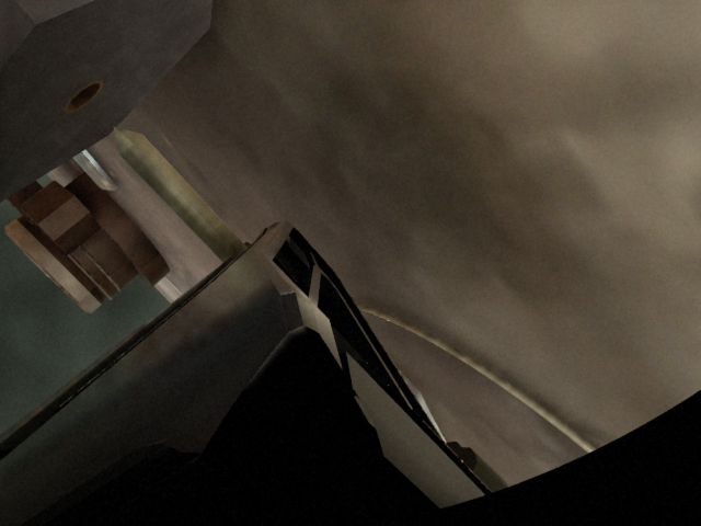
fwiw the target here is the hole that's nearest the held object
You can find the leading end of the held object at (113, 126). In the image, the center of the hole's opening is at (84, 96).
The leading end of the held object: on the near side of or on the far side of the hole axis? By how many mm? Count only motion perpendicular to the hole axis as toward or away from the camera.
6.0 mm to the far side
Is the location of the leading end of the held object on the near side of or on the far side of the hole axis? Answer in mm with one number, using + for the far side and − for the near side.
6.0
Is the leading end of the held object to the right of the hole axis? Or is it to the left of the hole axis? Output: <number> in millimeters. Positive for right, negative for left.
0.2
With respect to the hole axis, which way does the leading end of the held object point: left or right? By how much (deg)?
0°
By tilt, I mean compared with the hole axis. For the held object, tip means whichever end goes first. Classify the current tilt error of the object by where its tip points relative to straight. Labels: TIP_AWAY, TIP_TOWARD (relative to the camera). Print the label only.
TIP_TOWARD
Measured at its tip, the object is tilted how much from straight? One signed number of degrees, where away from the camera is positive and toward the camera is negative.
-15°
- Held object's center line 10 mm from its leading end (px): (169, 185)
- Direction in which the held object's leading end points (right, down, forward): [-0.58, -0.69, -0.42]
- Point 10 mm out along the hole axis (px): (145, 162)
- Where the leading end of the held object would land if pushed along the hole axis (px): (95, 106)
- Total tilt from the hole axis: 15°
